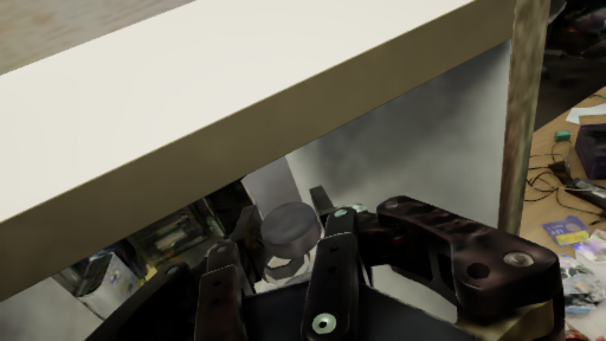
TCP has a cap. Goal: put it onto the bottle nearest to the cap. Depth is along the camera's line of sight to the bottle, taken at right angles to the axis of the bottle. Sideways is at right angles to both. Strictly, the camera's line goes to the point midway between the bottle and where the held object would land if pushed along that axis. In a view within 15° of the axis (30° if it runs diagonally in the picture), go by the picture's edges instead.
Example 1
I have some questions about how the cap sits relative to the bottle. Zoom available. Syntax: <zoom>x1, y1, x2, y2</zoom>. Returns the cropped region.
<zoom>250, 190, 370, 310</zoom>
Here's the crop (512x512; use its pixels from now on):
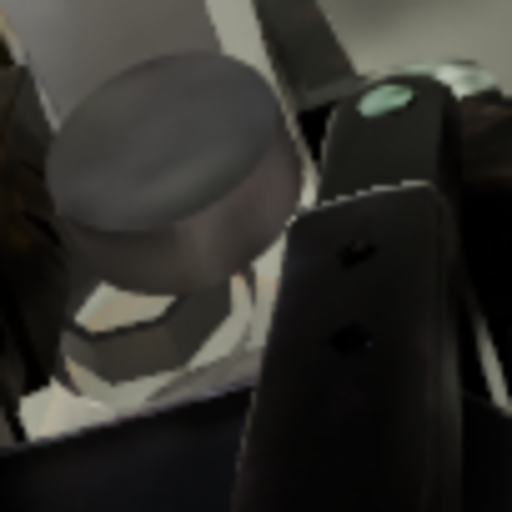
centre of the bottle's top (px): [125, 262]
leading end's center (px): [189, 200]
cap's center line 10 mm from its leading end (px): [162, 140]
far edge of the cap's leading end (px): [154, 130]
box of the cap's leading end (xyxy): [77, 113, 304, 298]
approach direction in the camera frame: [0.28, 0.78, 0.56]
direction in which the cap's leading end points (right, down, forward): [0.29, 0.78, 0.56]
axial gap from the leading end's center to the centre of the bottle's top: 3.1 mm
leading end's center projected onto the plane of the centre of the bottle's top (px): [197, 217]
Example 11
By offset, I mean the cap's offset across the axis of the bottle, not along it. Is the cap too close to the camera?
No.
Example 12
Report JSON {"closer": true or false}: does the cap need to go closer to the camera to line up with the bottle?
{"closer": true}
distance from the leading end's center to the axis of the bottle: 9.8 mm
